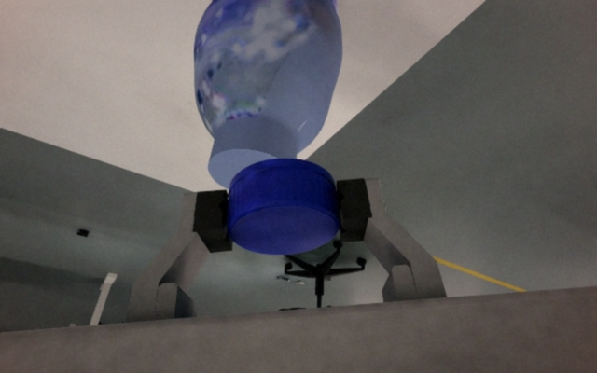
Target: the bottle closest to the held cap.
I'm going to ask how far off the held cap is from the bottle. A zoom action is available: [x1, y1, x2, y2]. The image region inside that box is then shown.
[150, 60, 410, 320]
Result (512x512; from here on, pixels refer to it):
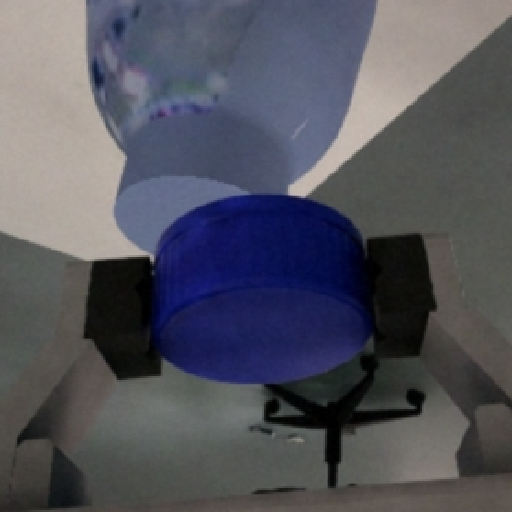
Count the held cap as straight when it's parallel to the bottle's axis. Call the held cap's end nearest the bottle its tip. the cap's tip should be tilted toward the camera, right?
yes
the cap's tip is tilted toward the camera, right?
no
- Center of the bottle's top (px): (199, 227)
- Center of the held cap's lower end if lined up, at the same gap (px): (193, 264)
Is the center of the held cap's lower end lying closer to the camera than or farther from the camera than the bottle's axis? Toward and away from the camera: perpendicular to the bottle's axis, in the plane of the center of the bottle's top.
Closer
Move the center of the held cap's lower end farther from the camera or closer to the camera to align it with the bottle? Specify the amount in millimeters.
Farther, 5.3 mm
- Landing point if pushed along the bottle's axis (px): (264, 220)
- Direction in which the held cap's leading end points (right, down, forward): [-0.07, -0.82, 0.57]
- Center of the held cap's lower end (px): (260, 258)
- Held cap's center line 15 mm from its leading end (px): (264, 327)
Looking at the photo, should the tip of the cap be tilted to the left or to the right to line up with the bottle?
To the right.
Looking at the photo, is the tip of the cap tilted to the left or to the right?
To the left.
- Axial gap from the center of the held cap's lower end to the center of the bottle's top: 8.9 mm
